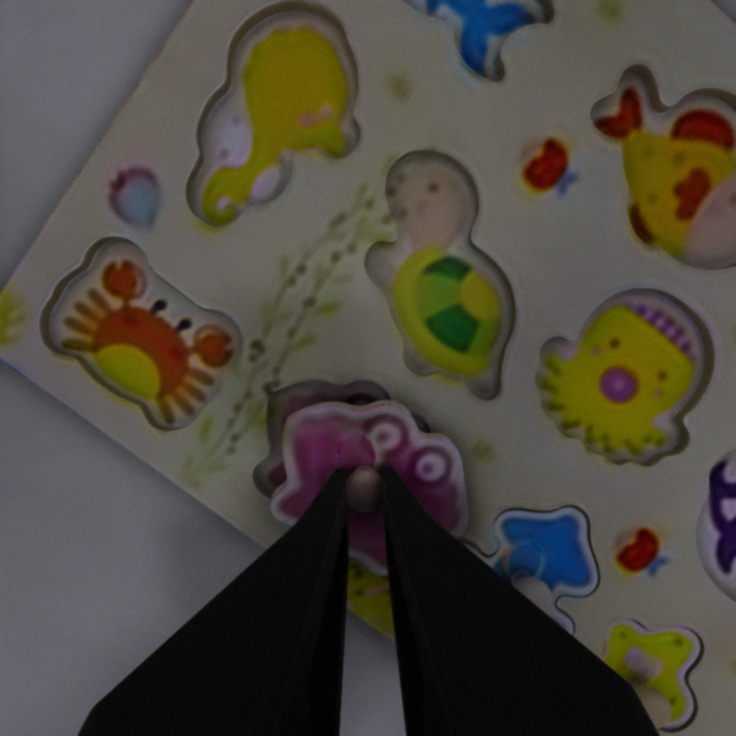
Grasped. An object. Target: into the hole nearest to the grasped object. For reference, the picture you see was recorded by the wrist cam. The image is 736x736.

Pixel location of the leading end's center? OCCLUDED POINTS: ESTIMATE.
[370, 481]
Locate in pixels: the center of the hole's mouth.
[349, 460]
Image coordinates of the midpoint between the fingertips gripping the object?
[365, 483]
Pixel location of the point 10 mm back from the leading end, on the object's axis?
[372, 498]
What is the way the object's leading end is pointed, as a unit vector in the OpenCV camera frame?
[-0.04, -0.19, 0.98]
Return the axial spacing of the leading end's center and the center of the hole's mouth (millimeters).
7.4
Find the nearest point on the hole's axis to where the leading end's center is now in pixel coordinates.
[348, 468]
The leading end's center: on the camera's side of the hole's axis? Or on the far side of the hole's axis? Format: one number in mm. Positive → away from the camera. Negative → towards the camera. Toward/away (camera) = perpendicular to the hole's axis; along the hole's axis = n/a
4.3
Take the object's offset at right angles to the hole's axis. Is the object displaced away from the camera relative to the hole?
Yes
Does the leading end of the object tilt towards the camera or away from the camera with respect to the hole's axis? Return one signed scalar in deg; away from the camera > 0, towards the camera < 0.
-5
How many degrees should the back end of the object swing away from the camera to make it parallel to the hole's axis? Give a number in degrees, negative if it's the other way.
-5
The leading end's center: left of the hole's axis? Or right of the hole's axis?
right
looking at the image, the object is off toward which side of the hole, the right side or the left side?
the right side
